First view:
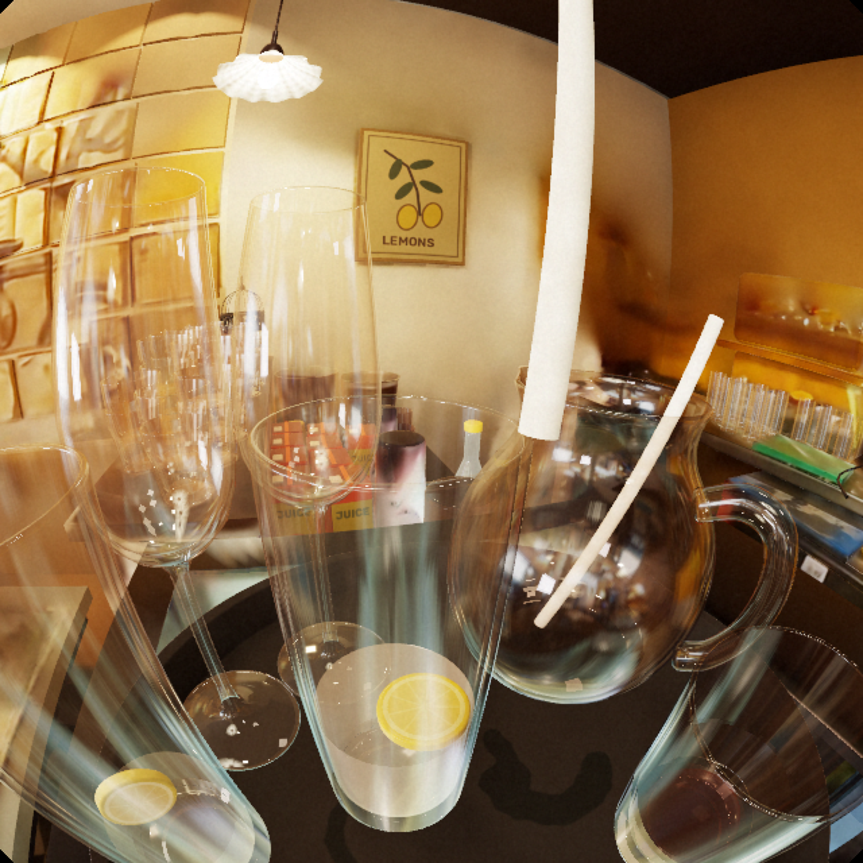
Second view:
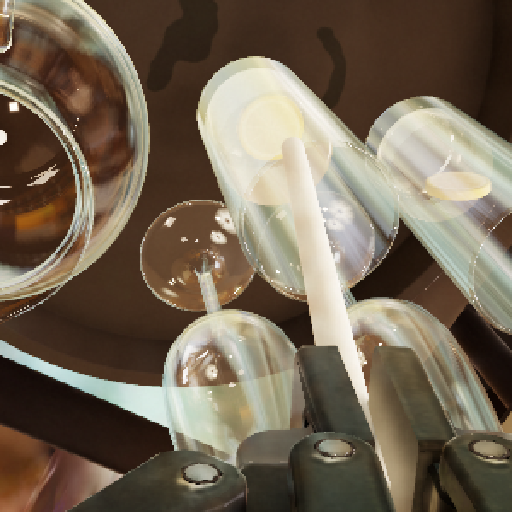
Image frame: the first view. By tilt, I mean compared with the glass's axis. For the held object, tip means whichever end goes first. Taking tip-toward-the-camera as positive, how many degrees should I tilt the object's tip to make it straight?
-7 degrees
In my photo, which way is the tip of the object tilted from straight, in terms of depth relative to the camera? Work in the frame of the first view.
Toward the camera
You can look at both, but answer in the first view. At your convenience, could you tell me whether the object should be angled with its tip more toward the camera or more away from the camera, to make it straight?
Away
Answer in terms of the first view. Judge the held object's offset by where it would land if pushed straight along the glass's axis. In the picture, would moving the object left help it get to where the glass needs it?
Yes
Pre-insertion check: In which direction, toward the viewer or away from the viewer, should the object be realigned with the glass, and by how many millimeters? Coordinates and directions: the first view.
Away from the viewer, 7.8 mm
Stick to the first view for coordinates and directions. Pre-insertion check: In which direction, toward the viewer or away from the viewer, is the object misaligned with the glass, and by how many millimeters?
Toward the viewer, 7.8 mm
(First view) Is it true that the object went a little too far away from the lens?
No
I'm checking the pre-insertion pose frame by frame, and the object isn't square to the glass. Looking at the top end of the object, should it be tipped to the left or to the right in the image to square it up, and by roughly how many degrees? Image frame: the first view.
To the left, about 5°
